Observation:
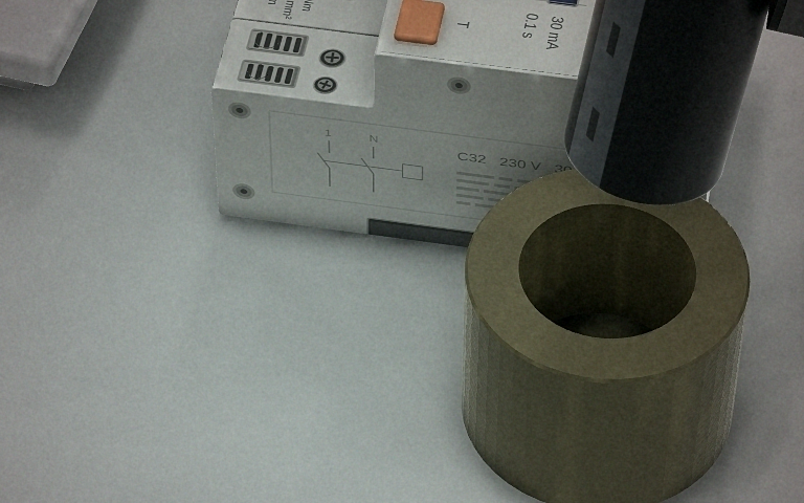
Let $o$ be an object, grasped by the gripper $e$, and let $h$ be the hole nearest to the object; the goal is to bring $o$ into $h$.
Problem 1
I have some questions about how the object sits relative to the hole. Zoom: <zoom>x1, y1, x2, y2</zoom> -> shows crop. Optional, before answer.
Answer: <zoom>324, 0, 804, 480</zoom>
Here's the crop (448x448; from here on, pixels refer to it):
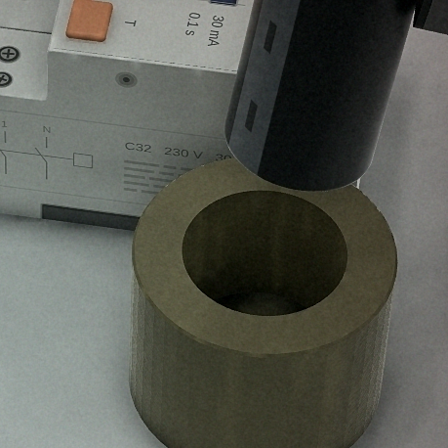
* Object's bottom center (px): (297, 145)
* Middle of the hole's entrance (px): (264, 252)
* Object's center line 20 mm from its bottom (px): (318, 66)
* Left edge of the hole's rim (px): (182, 244)
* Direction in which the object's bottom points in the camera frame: [-0.15, 0.75, 0.65]
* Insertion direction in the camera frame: [0.00, 0.66, 0.75]
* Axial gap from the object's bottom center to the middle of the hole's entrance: 20 mm
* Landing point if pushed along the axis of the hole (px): (291, 213)
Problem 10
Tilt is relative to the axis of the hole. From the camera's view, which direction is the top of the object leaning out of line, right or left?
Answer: Right
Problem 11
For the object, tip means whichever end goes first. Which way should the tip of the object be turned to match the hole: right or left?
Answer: Right
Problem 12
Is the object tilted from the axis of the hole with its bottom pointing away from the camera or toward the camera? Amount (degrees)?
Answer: Toward, 9°
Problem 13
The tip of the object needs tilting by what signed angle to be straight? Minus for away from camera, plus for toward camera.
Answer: -9°
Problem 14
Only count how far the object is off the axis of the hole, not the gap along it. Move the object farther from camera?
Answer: No
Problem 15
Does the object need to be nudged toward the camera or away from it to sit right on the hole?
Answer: Toward it
